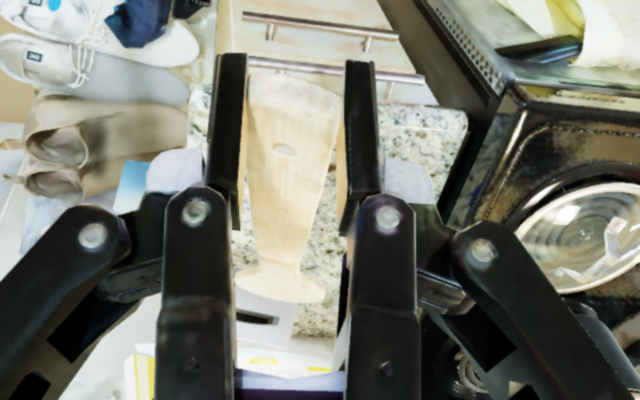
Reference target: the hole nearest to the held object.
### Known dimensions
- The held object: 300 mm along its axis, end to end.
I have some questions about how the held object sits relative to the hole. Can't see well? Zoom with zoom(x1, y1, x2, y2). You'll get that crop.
zoom(170, 70, 500, 400)
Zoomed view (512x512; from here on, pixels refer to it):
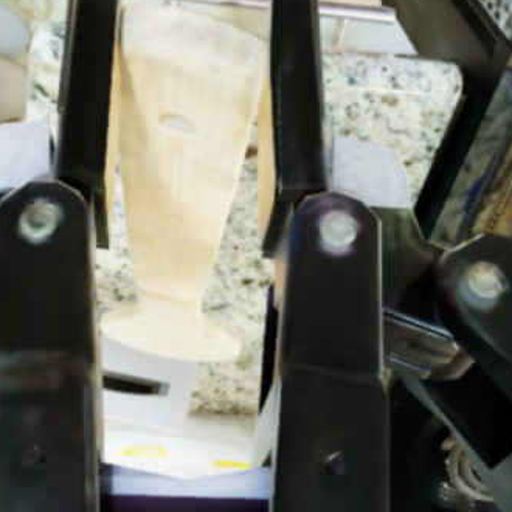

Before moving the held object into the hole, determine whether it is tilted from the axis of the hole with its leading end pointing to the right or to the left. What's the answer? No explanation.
Right

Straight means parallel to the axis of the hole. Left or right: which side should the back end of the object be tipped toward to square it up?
Right

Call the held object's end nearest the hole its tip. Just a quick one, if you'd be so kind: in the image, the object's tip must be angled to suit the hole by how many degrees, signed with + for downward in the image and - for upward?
-2.7°
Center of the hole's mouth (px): (114, 381)
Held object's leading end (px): (168, 352)
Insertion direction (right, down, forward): [-0.25, 0.26, 0.93]
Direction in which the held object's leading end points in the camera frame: [-0.09, 0.31, 0.95]

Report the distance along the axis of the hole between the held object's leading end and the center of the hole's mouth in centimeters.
Unclear from nearly end-on: about 20 to 26.3 cm. A side view would settle it.
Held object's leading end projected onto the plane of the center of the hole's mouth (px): (112, 382)
